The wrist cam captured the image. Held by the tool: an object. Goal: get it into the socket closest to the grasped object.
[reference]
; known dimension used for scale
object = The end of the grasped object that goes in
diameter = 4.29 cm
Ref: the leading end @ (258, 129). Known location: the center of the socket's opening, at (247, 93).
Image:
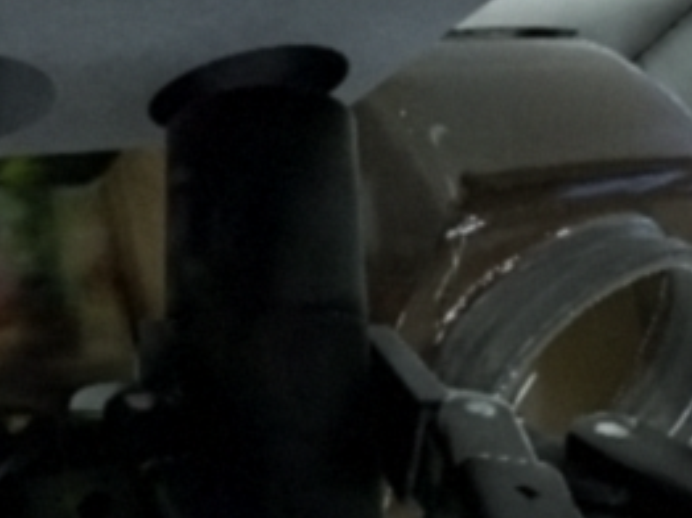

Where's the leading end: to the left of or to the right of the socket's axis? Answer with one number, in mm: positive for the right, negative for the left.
1
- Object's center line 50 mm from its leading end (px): (264, 345)
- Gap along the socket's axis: 8 mm
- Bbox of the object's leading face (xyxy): [165, 83, 355, 166]
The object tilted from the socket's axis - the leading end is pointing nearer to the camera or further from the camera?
Further
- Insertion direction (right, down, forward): [-0.18, -0.97, 0.16]
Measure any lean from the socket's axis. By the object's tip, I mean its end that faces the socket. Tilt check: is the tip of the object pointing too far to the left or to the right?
right
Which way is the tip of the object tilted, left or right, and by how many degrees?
Right, 9.5 degrees
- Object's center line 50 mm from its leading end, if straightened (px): (304, 344)
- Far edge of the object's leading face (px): (264, 165)
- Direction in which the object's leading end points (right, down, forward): [0.01, -0.97, 0.26]
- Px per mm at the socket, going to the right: 4.4
